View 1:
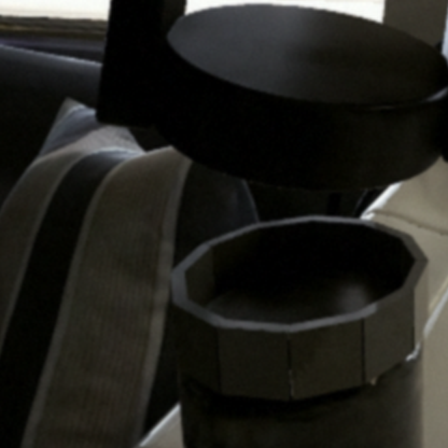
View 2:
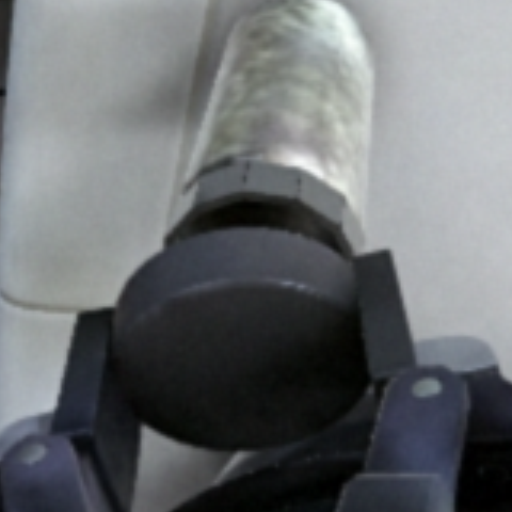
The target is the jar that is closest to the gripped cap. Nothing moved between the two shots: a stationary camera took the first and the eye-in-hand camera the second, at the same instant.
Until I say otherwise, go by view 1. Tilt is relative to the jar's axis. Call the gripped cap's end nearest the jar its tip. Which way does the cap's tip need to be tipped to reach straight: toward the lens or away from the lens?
Toward the lens, by 7°.

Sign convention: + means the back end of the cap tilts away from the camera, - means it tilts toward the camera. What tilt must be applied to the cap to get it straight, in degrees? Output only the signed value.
+7

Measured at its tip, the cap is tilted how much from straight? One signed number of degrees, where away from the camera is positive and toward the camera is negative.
+7°

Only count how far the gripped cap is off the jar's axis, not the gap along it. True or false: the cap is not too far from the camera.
False

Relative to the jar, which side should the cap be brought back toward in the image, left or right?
Left

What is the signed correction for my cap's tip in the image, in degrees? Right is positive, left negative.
10°
